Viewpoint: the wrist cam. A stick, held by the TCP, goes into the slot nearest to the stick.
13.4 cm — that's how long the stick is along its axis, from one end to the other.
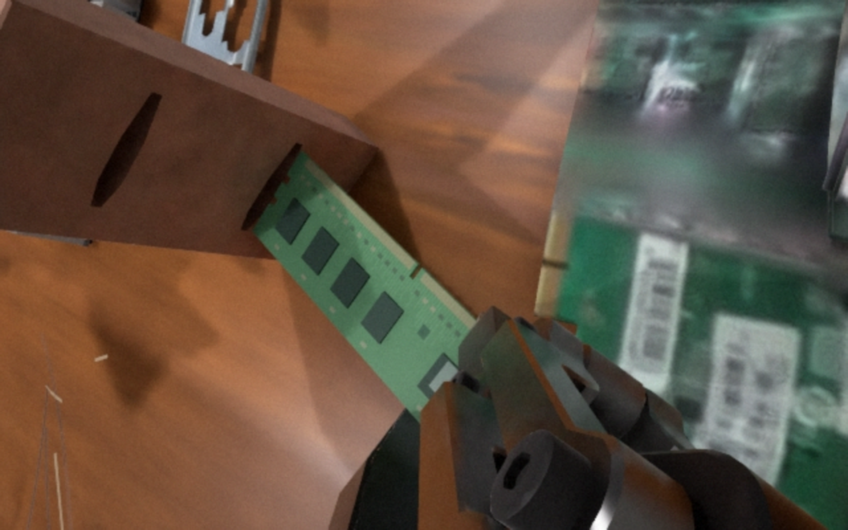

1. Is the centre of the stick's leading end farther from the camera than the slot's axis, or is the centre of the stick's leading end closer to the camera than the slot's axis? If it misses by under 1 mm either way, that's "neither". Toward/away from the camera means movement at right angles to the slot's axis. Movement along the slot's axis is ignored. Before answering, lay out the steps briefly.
Leading end at [277, 191], slot at [271, 188]
Gap along the axis ≈ 1.0 mm
Pushed straight in, it lands at [275, 189]
Its miss has a component of 4.1 px farther from the camera
Scale that way ≈ 2.2 px/mm
Offset = 4.1 / 2.2 = 1.9 mm
So: Farther
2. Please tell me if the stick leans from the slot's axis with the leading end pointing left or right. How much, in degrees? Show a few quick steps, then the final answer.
Leading end at [277, 191]
50 mm back along its center line: [376, 299]
If it were straight, that would be at [372, 303]
The difference has a component of 4.5 px right
At about 3.74 px/mm, that's 4.5 / 3.74 = 1.2 mm
Its rear end leans asin(1.2 / 50) = 1° that way, so its leading end points left
So: Left, 1°
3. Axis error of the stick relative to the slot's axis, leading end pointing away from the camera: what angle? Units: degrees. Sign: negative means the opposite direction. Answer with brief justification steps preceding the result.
Leading end at [277, 191]
50 mm back along its center line: [376, 299]
If it were straight, that would be at [372, 303]
The difference has a component of 0.3 px closer to the camera
At about 1.66 px/mm, that's 0.3 / 1.66 = 0.2 mm
Its rear end leans asin(0.2 / 50) = 0° that way
So: 0
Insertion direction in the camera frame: [-0.62, -0.65, 0.44]
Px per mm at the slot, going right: 3.3
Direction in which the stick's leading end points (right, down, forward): [-0.64, -0.63, 0.44]
